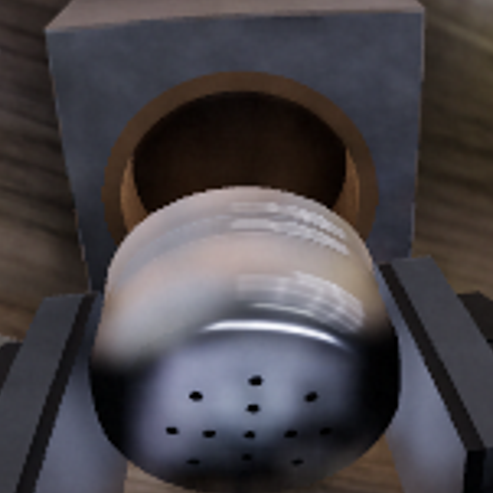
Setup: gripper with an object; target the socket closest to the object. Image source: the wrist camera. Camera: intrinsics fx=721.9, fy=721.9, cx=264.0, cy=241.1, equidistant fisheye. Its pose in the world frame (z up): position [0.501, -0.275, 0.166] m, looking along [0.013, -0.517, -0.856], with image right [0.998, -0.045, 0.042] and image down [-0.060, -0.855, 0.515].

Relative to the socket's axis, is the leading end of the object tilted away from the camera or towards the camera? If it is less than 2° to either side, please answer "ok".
towards
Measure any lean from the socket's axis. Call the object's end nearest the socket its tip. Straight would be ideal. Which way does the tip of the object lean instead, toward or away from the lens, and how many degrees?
Toward the lens, 7°
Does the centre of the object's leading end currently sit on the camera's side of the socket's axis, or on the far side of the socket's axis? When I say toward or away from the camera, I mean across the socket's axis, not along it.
far side
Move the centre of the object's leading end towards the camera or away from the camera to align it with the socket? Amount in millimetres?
towards, 1.7 mm
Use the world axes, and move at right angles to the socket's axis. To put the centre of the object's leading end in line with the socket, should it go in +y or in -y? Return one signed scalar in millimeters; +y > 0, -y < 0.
1.6
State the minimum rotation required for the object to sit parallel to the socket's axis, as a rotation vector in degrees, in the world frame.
[-7, -1, 0]
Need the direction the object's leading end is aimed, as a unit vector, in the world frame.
[-0.02, 0.12, -0.99]
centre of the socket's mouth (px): [240, 203]
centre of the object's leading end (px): [241, 299]
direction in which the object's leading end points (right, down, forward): [-0.07, -0.62, 0.79]
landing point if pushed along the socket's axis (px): [239, 213]
